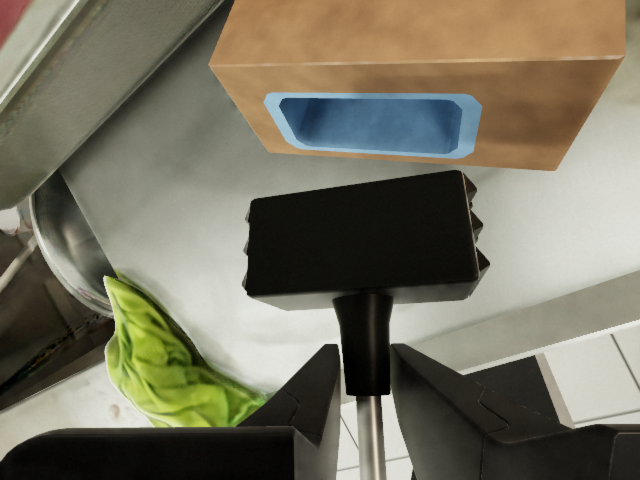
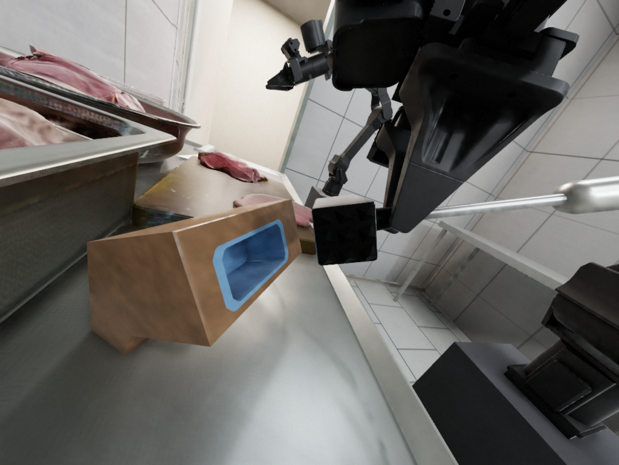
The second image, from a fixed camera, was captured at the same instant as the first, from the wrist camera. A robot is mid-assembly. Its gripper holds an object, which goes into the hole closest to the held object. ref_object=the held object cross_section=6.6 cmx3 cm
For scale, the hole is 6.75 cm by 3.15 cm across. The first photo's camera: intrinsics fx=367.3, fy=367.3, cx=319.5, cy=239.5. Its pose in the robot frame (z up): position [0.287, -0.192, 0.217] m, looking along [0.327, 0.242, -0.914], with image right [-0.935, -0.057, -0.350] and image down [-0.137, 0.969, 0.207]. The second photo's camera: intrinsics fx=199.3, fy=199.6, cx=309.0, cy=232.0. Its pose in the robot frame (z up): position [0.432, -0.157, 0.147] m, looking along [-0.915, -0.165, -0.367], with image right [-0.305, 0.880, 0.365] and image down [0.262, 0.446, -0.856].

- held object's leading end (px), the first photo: [357, 203]
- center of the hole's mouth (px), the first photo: [367, 126]
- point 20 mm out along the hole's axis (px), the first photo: [356, 172]
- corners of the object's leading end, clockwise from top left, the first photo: [246, 197], [465, 165], [457, 209], [282, 230]
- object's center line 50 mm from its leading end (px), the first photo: [367, 374]
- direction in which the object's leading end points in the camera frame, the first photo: [-0.02, -0.95, 0.32]
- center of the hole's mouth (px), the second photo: [261, 255]
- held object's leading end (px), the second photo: [316, 226]
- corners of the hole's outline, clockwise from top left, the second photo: [219, 251], [278, 222], [286, 258], [235, 306]
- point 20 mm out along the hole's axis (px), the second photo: [287, 254]
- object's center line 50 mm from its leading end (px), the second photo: [397, 217]
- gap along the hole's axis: 40 mm
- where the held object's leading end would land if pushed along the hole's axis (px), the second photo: [262, 231]
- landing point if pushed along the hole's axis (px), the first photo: [381, 100]

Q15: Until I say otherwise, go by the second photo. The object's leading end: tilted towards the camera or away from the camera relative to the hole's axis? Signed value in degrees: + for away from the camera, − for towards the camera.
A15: -15

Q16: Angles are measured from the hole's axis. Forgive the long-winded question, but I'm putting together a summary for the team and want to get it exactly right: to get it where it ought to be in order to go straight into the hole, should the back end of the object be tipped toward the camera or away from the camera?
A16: Toward

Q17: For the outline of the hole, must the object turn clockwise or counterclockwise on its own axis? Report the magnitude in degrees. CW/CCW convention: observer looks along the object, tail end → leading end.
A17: 0°

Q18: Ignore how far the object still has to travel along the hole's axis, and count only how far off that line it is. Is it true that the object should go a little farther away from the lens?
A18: No

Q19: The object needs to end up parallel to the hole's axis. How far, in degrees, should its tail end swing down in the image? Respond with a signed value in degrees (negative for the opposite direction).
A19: 1
